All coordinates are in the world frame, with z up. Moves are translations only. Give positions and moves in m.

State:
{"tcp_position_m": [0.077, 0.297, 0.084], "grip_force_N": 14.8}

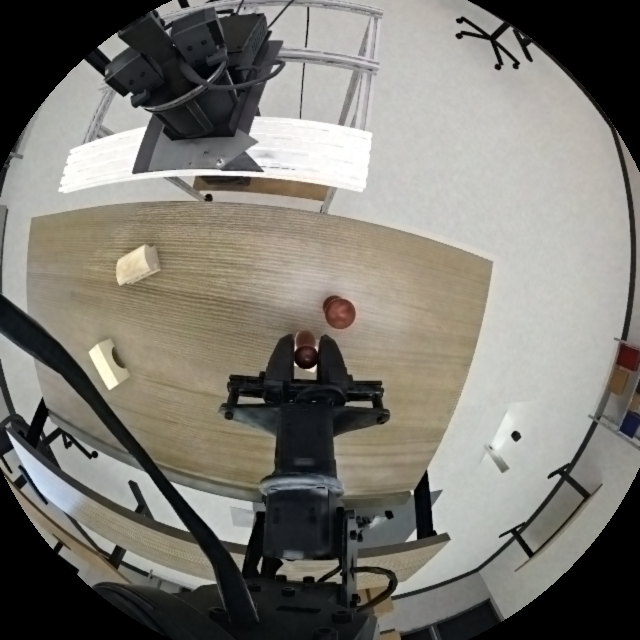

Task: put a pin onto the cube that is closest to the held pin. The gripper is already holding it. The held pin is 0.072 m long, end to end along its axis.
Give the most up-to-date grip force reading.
14.8 N
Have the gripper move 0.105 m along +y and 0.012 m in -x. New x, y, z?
[0.065, 0.402, 0.084]
